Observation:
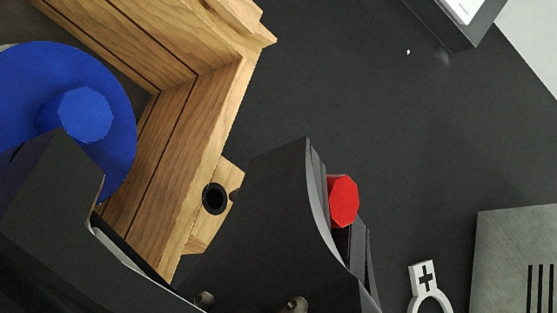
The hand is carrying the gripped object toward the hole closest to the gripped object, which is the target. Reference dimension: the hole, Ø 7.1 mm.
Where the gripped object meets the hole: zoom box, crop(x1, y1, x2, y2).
crop(180, 150, 280, 250)
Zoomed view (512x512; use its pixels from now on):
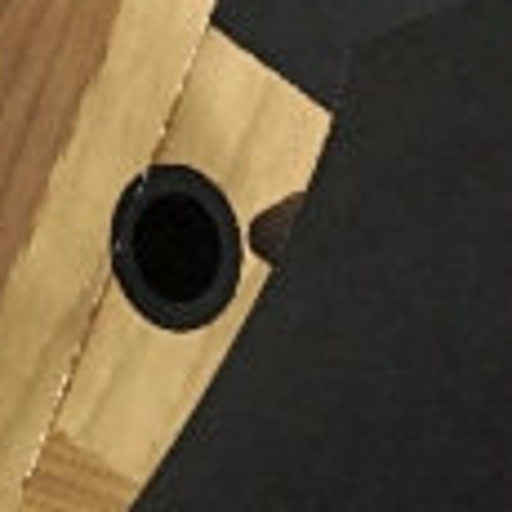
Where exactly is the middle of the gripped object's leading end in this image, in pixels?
[260, 234]
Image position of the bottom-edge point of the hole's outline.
[187, 303]
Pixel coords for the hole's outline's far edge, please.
[220, 239]
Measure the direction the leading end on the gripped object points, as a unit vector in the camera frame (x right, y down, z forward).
[-0.75, 0.01, 0.67]
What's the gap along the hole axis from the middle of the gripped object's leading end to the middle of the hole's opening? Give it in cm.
0.34 cm
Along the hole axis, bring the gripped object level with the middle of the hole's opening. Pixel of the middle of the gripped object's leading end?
[227, 240]
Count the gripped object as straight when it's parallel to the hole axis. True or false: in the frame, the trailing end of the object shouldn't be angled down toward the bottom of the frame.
True
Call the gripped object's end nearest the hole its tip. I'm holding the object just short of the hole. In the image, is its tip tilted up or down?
Up
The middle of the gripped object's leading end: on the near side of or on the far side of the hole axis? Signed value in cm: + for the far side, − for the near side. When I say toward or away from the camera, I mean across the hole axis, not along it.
0.42
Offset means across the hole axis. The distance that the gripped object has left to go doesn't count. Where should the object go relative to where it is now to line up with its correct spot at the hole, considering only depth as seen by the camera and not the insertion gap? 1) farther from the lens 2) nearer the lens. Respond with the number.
2
